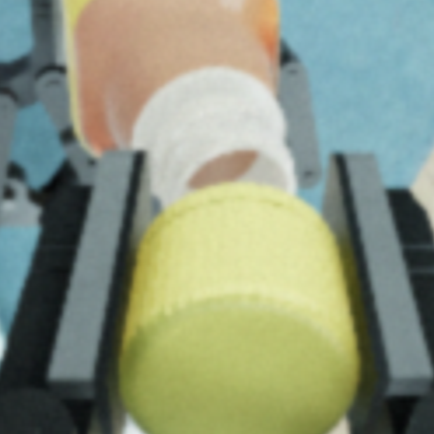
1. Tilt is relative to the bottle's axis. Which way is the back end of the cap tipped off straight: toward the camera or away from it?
The back end is tipped toward the camera.
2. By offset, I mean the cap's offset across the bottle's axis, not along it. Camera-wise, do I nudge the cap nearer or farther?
farther
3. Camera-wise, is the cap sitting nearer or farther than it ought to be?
nearer
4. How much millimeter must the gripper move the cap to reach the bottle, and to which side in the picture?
4 mm to the right
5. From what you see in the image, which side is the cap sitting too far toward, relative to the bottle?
The left
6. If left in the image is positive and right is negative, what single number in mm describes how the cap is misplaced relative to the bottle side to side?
+4 mm
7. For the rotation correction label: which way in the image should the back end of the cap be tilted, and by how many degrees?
Right, 14°
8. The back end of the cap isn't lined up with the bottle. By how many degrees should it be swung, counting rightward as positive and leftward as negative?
+14°
